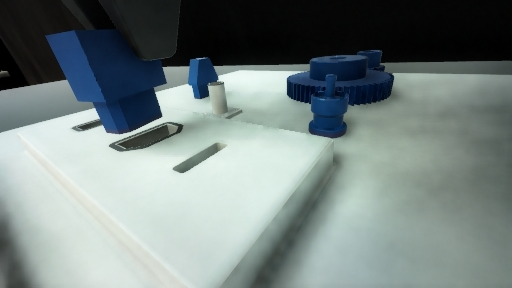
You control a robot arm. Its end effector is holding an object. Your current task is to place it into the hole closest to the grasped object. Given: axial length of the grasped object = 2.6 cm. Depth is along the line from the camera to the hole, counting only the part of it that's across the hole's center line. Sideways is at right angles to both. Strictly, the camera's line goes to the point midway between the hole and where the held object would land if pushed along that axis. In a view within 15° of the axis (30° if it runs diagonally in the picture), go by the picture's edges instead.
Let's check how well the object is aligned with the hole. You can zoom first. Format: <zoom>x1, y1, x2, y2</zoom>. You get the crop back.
<zoom>30, 0, 230, 200</zoom>
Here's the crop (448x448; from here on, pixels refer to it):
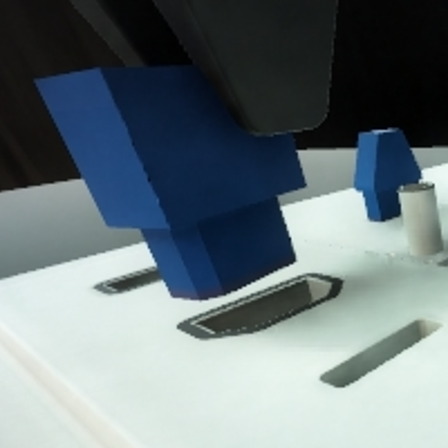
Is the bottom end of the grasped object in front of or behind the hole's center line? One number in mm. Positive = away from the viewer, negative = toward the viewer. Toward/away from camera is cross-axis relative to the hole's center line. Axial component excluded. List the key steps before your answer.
Leading end at (244, 275), hole at (272, 303)
Gap along the axis ≈ 5.5 mm
Pushed straight in, it lands at (256, 309)
Its miss has a component of 2.0 px toward the viewer
Scale that way ≈ 2.28 px/mm
Offset = 2.0 / 2.28 = 0.9 mm
Final answer: -0.9
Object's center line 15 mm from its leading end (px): (203, 168)
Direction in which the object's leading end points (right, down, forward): [0.10, 0.88, 0.46]
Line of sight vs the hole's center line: 70°
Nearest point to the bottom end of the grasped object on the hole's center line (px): (261, 270)
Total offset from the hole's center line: 2.6 mm
